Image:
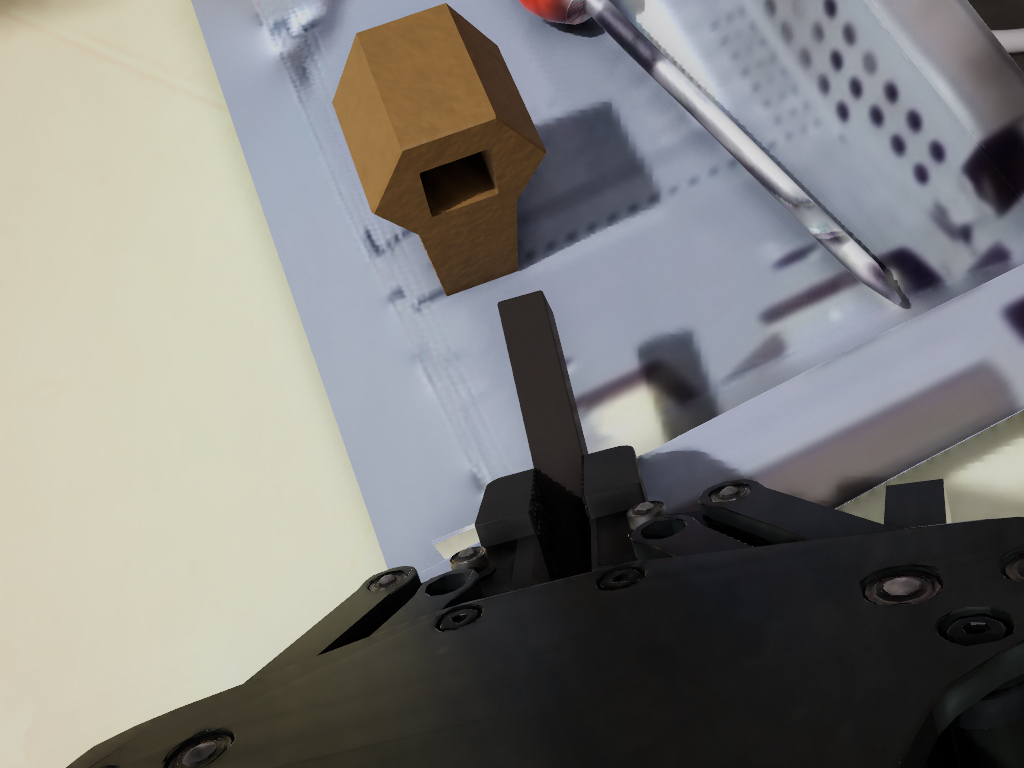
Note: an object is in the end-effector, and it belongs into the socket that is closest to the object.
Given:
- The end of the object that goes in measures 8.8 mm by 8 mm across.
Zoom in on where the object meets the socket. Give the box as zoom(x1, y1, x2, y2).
zoom(270, 40, 770, 540)
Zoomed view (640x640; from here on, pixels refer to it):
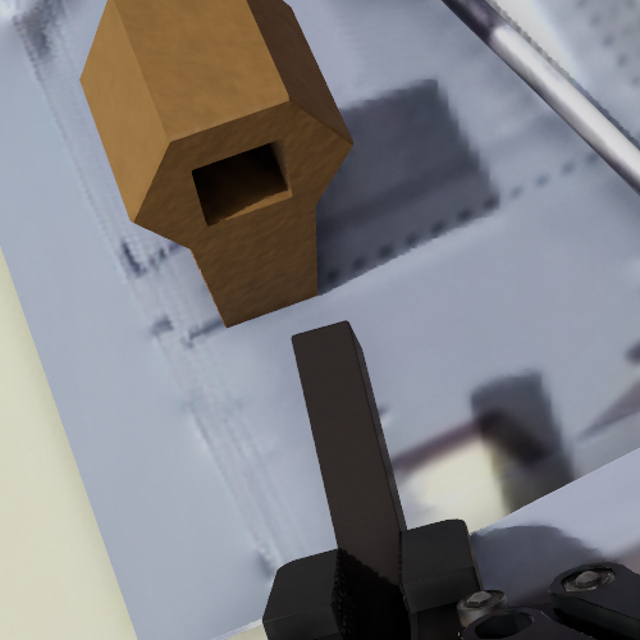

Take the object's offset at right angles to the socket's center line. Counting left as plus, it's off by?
-2.3 mm

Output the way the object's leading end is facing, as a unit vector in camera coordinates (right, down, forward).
[-0.19, -0.90, 0.39]

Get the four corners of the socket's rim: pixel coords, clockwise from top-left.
(190, 170), (283, 138), (292, 196), (207, 227)

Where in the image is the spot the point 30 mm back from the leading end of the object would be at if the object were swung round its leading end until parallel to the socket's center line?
(413, 548)

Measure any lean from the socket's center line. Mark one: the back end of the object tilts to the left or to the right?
left

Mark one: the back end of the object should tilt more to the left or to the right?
right

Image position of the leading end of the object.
(326, 341)

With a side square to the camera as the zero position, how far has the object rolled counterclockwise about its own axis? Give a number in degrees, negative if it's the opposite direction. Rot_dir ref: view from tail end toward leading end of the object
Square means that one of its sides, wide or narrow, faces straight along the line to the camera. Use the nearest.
8

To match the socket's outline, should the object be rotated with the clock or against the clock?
with

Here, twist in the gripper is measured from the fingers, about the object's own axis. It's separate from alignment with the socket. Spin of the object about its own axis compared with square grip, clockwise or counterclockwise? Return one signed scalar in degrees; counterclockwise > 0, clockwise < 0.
1

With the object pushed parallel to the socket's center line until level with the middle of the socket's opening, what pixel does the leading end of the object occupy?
(255, 169)

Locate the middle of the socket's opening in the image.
(243, 184)

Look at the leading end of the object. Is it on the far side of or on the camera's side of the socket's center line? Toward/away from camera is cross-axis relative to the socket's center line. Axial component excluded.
Camera's side

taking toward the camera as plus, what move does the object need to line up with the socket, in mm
-2.2 mm

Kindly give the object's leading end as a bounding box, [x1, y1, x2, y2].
[289, 318, 362, 362]
